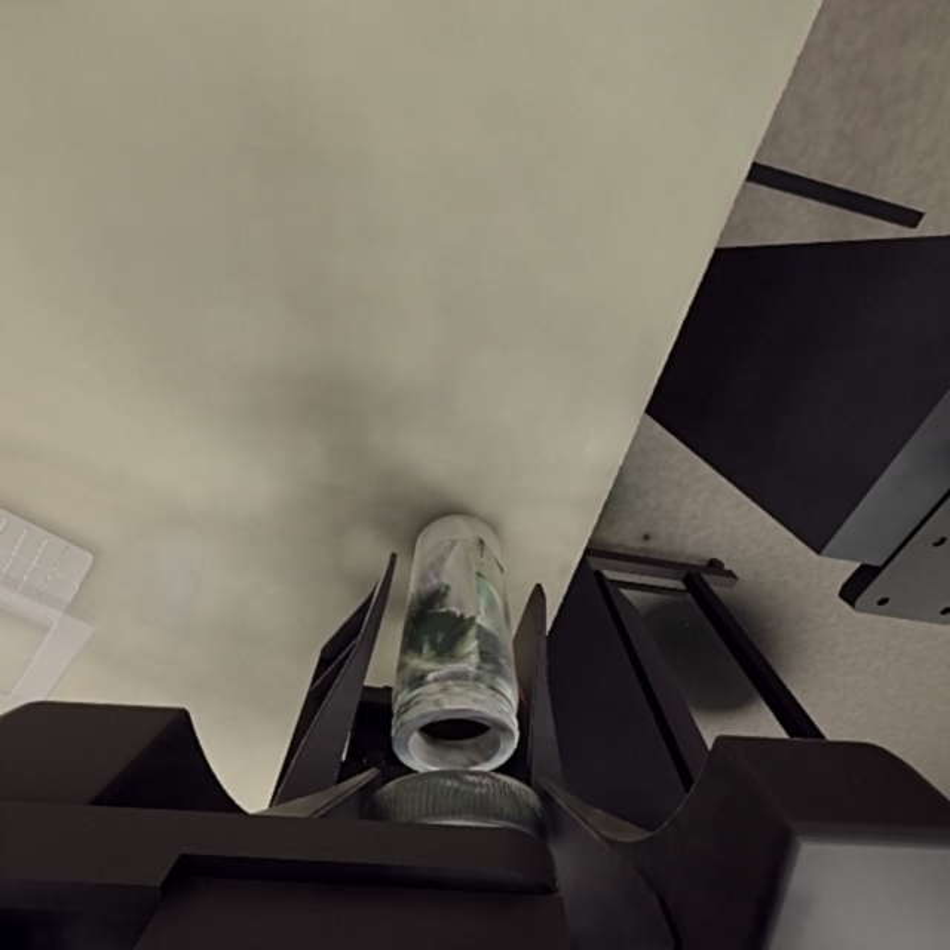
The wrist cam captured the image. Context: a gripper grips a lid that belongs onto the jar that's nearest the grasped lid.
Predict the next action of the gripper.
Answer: Shift the lid 9 mm farther from the camera. Then push it straight on.
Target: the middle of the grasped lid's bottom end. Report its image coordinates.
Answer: (454, 812)
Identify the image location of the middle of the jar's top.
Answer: (454, 745)
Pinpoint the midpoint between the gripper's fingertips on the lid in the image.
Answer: (454, 785)
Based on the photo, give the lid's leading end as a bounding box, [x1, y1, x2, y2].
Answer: [365, 767, 542, 849]
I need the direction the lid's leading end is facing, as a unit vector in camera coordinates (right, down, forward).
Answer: [-0.02, -0.49, 0.87]
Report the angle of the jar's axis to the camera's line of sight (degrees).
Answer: 62.5°
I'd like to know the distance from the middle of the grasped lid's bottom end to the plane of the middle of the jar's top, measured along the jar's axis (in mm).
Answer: 23 mm
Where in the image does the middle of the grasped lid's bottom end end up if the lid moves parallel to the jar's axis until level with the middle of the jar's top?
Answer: (455, 731)
